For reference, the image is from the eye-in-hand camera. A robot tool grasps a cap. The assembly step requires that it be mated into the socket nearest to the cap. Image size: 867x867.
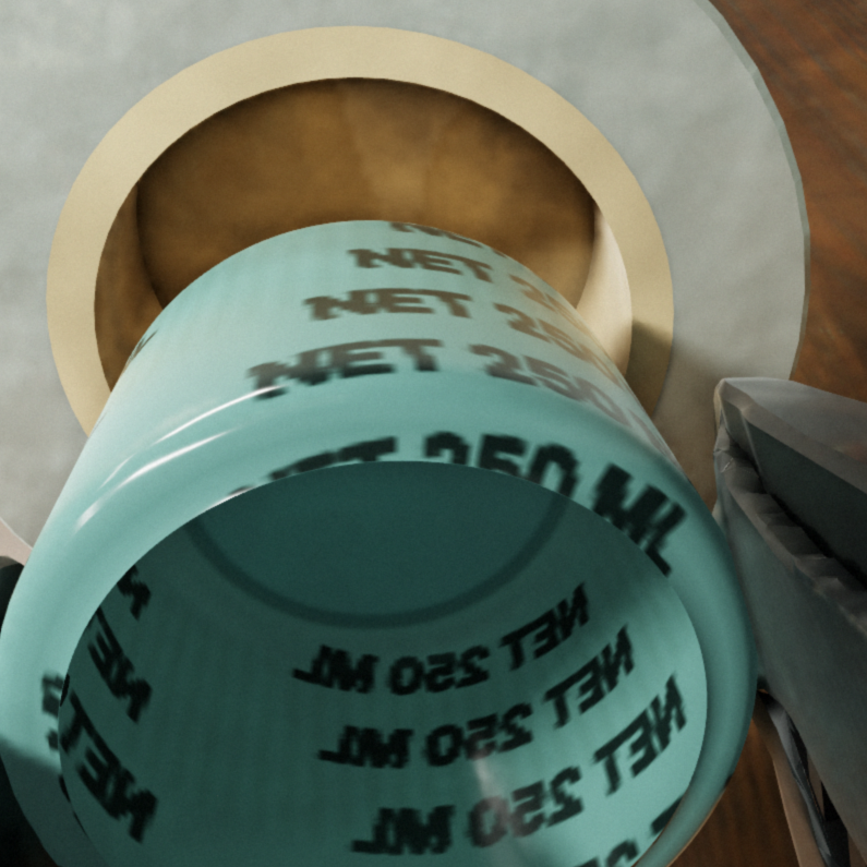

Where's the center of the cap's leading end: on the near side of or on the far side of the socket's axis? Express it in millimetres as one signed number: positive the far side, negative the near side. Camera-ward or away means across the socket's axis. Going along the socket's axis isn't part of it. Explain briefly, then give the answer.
Leading end at (376,457), socket at (371,346)
Gap along the axis ≈ 6.5 mm
Pushed straight in, it lands at (376,404)
Its miss has a component of 57.8 px to the far side
Scale that way ≈ 13.14 px/mm
Offset = 57.8 / 13.14 = 4.4 mm
So: +4.4
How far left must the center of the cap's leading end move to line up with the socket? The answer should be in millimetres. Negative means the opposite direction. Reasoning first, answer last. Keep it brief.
Leading end at (376,457), socket at (371,346)
Gap along the axis ≈ 6.5 mm
Pushed straight in, it lands at (376,404)
Its miss has a component of 4.3 px right
Scale that way ≈ 15.17 px/mm
Offset = 4.3 / 15.17 = 0.3 mm
So: +0.3
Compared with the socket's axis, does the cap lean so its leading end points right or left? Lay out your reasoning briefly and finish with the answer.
Leading end at (376,457)
20 mm back along its center line: (389,636)
If it were straight, that would be at (377,676)
The difference has a component of 11.3 px right
At about 20.31 px/mm, that's 11.3 / 20.31 = 0.6 mm
Its back end leans asin(0.6 / 20) = 2° that way, so its leading end points left
So: Left
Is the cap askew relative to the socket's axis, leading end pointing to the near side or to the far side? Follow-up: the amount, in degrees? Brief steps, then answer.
Leading end at (376,457)
20 mm back along its center line: (389,636)
If it were straight, that would be at (377,676)
The difference has a component of 37.0 px to the near side
At about 14.89 px/mm, that's 37.0 / 14.89 = 2.5 mm
Its back end leans asin(2.5 / 20) = 7° that way, so its leading end points to the far side
So: 7° to the far side
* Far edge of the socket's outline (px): (372,554)
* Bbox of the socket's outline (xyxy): [94, 77, 631, 553]
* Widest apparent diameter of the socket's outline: 538 px
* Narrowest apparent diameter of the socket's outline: 474 px
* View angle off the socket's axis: 28°
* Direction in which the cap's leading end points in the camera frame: [-0.16, -0.48, 0.86]
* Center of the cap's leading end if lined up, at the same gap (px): (371,397)
